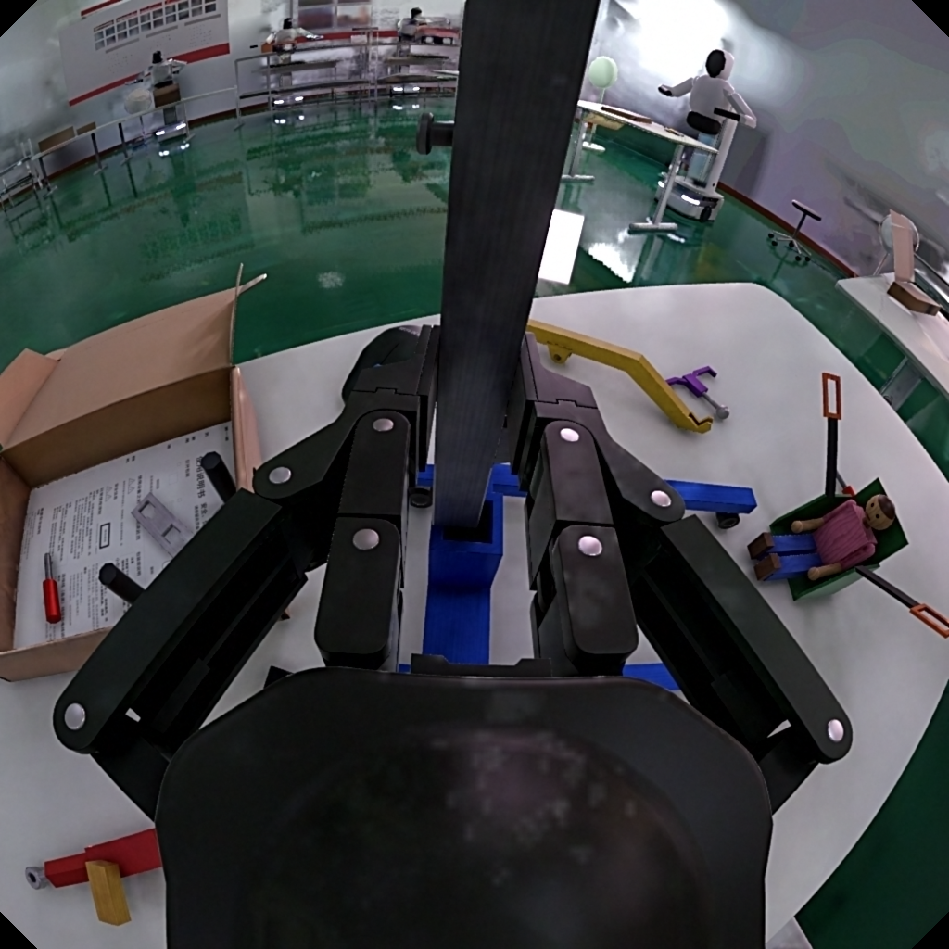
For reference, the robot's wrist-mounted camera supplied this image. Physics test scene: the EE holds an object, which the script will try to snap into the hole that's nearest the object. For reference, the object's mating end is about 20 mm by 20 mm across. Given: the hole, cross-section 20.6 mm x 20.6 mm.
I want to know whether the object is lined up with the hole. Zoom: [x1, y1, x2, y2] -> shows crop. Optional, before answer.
[340, 340, 560, 560]
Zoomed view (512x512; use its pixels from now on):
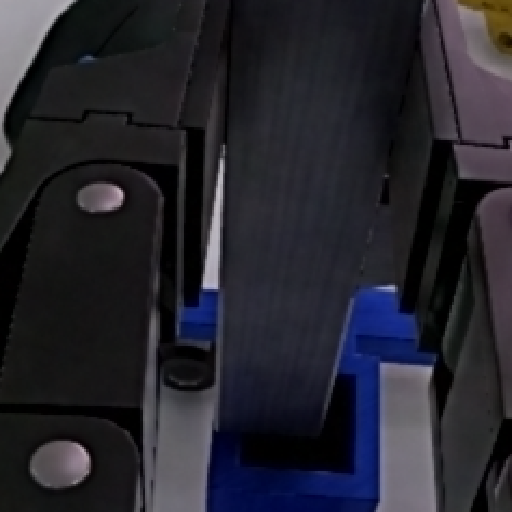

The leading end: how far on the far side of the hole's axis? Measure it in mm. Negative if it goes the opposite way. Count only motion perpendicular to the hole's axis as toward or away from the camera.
4.5

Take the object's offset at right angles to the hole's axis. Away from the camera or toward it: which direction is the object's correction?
Toward the camera.

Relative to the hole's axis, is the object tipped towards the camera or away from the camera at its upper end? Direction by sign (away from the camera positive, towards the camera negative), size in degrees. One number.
-4

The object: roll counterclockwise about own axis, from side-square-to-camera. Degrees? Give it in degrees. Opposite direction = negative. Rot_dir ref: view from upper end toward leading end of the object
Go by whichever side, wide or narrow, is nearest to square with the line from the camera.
4
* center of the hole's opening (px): (297, 419)
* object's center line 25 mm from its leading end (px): (278, 323)
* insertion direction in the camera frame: [-0.10, 0.58, 0.81]
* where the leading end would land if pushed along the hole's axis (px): (269, 394)
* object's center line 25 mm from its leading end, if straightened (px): (279, 314)
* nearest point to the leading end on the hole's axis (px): (298, 414)
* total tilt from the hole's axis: 4 degrees
